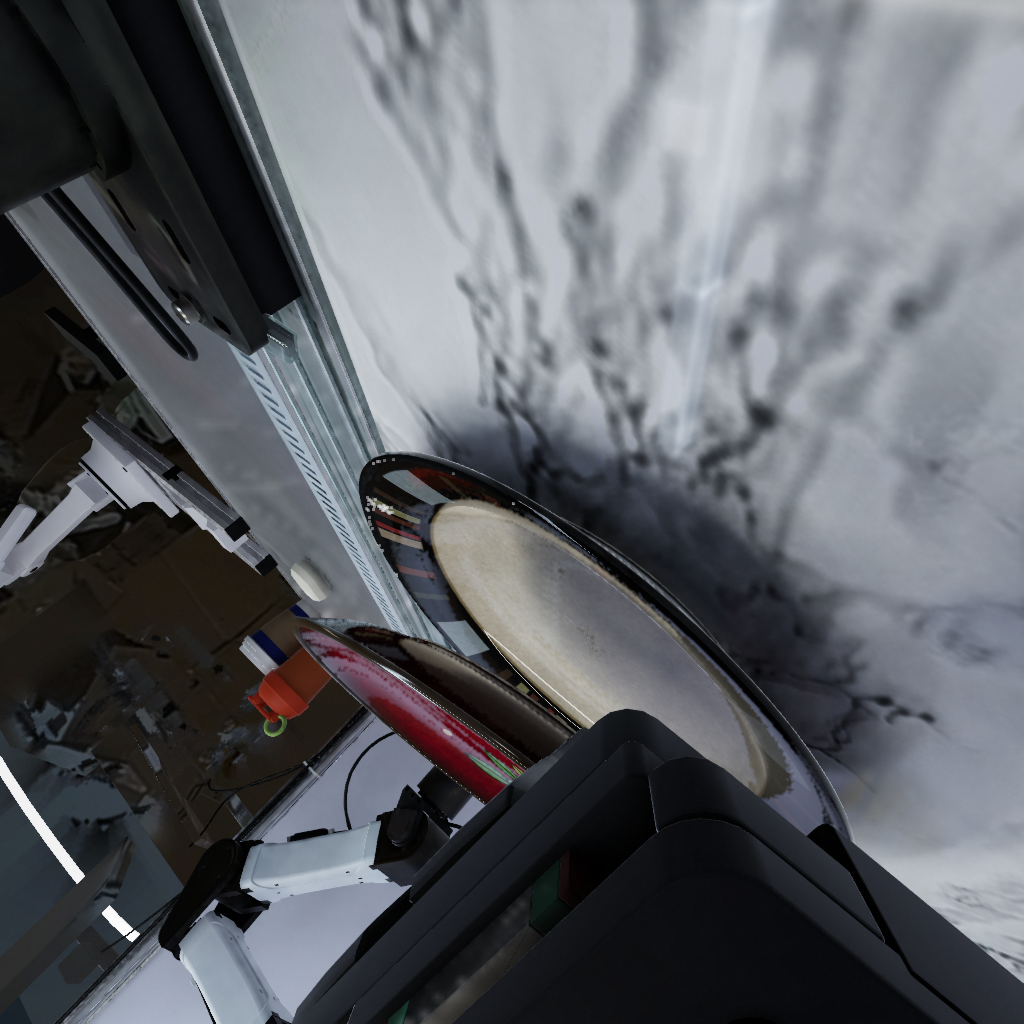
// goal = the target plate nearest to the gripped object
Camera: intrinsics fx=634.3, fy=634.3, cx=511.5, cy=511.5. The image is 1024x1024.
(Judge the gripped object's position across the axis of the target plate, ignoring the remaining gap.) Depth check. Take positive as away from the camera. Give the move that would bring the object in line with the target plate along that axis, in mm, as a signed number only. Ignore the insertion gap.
+30.2

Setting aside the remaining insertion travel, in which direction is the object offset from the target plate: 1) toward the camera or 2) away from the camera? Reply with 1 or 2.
1

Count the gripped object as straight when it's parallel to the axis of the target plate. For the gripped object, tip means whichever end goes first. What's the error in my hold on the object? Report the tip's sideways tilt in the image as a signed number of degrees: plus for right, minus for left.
-6.3°

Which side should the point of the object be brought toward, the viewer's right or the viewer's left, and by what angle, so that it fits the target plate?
The viewer's right, 6.3°
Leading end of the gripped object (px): [521, 730]
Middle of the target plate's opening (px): [557, 679]
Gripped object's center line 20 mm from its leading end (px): [486, 783]
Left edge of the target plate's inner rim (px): [368, 511]
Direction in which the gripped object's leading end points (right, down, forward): [0.57, -0.71, 0.42]
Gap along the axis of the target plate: 29.6 mm
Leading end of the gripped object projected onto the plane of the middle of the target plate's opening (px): [575, 665]
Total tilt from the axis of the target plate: 6.3°
